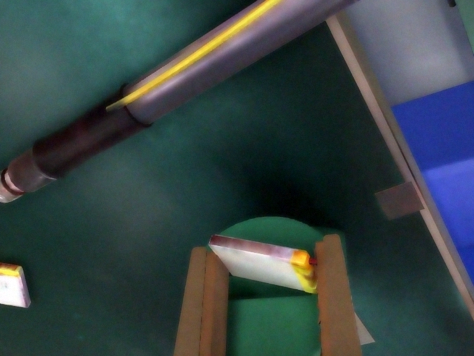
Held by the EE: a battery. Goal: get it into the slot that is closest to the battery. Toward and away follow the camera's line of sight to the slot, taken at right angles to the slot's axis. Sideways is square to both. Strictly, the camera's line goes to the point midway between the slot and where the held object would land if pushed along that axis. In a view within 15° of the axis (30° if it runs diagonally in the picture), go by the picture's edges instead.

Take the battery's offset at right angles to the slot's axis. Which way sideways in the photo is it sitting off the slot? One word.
right
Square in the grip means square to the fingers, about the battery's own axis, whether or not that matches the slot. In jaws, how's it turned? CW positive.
+16.5°
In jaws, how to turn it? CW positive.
-16.5°
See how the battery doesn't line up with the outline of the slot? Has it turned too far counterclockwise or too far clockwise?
clockwise
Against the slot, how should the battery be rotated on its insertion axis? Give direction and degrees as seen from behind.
Anticlockwise 17.2°
